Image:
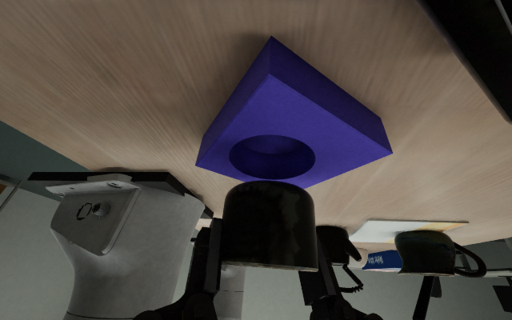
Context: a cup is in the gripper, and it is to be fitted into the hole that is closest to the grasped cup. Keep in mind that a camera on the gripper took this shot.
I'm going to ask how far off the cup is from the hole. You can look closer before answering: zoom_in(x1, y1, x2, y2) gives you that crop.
zoom_in(130, 80, 370, 320)
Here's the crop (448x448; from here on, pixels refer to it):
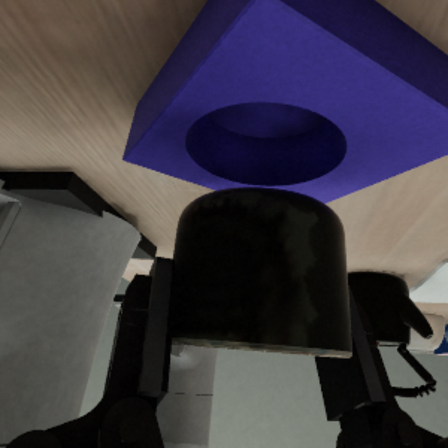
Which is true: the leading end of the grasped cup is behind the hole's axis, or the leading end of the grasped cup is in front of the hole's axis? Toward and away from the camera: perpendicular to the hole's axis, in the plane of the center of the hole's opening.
behind
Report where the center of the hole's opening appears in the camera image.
(264, 151)
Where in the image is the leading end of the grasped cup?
(260, 212)
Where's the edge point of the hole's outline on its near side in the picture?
(266, 101)
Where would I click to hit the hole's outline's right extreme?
(345, 155)
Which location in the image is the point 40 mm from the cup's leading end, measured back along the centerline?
(255, 336)
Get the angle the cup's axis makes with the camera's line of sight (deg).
70.7°
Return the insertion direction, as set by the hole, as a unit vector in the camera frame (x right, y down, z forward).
[0.07, -0.86, 0.51]
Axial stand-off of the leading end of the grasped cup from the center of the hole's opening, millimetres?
23.2 mm
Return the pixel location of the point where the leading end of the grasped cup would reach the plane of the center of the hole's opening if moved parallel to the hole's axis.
(262, 157)
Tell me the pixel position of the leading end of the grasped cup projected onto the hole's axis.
(262, 208)
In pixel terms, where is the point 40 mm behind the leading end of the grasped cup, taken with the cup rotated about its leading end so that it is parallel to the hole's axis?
(255, 336)
